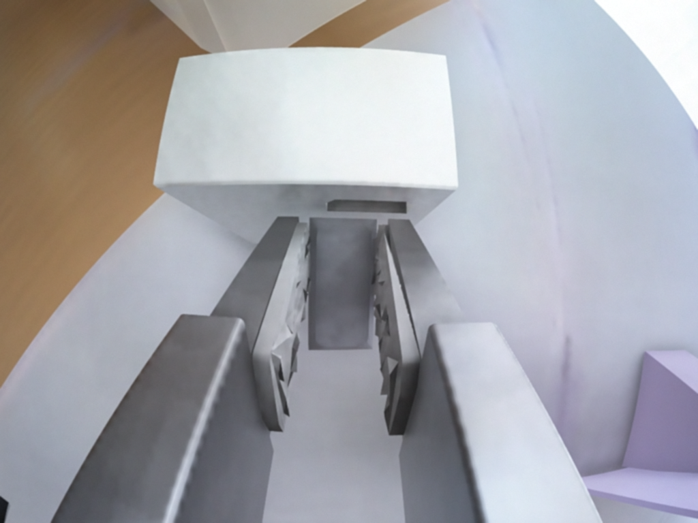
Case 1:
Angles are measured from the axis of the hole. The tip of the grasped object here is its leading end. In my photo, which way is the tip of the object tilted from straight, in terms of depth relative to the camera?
Toward the camera
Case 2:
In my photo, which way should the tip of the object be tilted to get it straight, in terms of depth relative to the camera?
Away from the camera
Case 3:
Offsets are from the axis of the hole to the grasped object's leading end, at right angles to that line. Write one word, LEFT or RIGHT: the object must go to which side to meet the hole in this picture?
RIGHT
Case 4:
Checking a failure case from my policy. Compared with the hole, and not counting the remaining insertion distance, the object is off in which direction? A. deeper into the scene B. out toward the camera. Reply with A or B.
A
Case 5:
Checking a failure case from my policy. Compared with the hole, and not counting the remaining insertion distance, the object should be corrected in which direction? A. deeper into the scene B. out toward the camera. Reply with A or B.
B
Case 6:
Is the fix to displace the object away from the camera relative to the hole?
No
